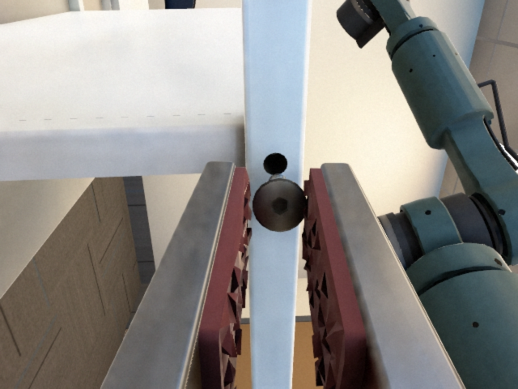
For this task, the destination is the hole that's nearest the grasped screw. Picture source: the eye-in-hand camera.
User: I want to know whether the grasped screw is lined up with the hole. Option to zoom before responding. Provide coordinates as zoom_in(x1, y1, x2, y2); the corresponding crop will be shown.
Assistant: zoom_in(170, 80, 360, 270)
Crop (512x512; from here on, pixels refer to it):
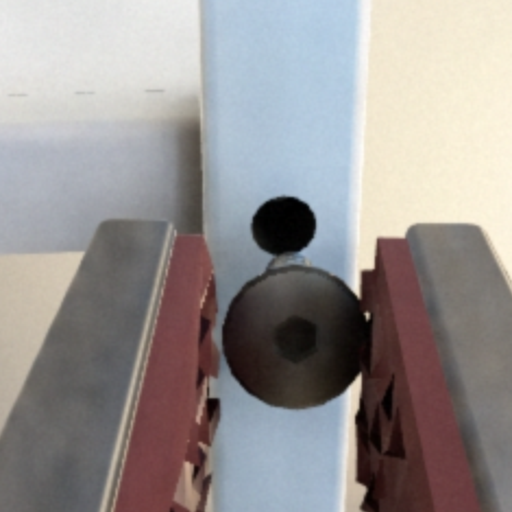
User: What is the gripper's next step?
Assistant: Tilt the grasped screw's back end 18° to the far side, pivoting on its leading end. Move the grasped screw 2.6 mm to the near side. Then slide it straight in.
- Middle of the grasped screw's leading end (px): (289, 276)
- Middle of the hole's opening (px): (283, 226)
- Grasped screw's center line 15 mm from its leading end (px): (292, 308)
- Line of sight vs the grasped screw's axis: 10°
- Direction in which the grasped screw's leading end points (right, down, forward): [0.03, -0.20, 0.98]
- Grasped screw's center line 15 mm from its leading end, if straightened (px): (307, 361)
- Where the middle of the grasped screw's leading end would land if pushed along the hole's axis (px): (284, 250)
